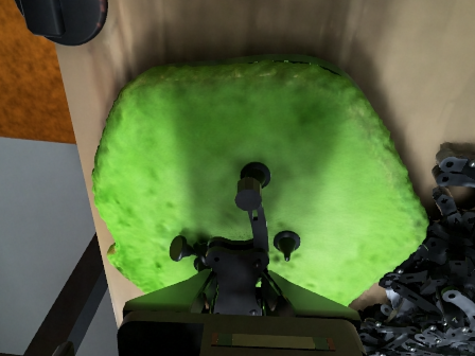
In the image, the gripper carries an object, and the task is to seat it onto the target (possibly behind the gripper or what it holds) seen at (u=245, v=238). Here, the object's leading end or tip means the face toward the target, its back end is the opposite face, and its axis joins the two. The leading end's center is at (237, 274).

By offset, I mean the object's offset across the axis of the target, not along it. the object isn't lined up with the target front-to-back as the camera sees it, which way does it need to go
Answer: back, away from the camera
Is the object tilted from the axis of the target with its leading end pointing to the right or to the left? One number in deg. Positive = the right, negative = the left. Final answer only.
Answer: -4
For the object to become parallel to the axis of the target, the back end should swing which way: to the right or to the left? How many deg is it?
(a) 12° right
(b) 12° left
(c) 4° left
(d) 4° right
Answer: c
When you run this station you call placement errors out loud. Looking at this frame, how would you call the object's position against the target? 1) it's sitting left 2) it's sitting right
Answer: 1
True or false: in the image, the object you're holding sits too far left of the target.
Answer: True
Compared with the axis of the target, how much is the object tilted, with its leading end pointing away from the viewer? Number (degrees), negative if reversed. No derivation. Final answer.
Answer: 1
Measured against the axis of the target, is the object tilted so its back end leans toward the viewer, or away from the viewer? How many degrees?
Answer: 1° toward
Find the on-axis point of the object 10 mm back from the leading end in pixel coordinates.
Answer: (236, 289)
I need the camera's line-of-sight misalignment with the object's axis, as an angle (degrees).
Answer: 46
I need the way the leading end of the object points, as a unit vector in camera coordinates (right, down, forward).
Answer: [0.01, -0.62, 0.79]
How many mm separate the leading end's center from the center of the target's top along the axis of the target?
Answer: 36.9 mm
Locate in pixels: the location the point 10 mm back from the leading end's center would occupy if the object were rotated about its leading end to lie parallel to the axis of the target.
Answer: (235, 289)
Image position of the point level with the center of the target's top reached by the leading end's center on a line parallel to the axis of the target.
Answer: (244, 227)
